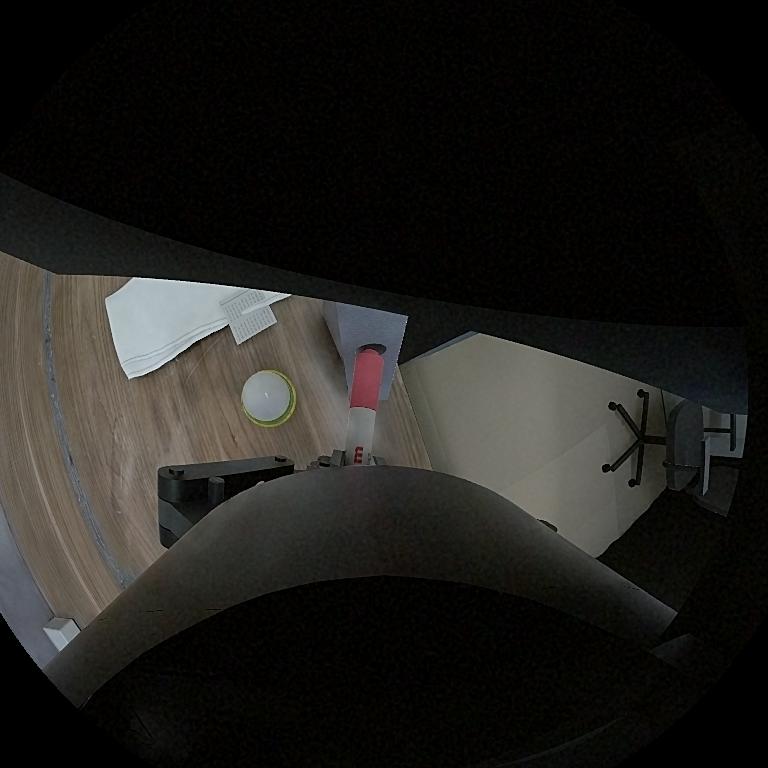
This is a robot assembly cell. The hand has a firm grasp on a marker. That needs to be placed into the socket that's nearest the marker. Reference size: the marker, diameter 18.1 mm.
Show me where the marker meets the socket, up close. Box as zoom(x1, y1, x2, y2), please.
zoom(320, 330, 470, 480)
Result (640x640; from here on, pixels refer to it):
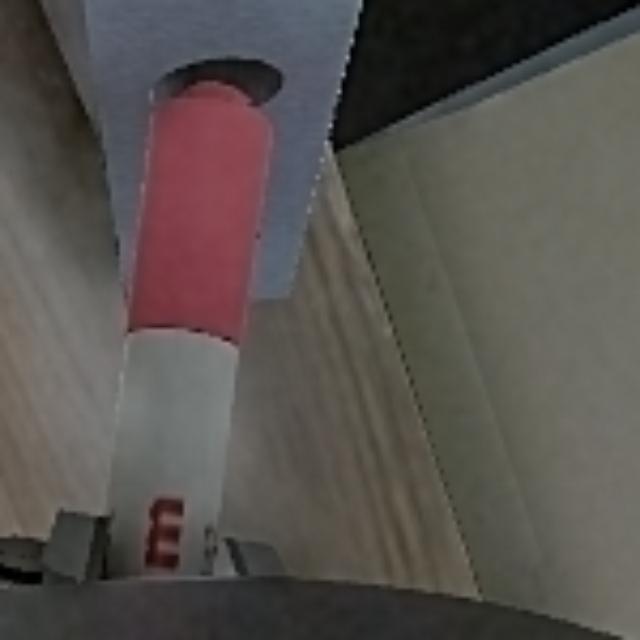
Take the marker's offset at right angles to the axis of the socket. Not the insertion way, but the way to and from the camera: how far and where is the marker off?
4.3 mm too close to the camera
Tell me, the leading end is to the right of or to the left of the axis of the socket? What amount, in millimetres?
Left, 0.2 mm
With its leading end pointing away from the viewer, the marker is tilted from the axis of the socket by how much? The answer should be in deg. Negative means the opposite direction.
+1
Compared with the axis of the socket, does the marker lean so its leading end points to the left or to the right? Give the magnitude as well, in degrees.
Right, 14 degrees
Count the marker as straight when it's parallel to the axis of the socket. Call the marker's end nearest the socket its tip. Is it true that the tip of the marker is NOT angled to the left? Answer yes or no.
yes
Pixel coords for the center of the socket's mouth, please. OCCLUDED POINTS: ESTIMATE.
(216, 89)
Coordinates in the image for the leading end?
(216, 95)
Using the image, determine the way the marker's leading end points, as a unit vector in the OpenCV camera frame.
[0.11, -0.93, 0.34]
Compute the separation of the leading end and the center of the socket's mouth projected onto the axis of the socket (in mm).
3.1 mm
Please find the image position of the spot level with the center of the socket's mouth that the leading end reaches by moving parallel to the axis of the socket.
(213, 77)
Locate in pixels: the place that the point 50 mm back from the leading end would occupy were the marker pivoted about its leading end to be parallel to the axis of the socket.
(262, 424)
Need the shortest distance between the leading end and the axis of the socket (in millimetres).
4.3 mm
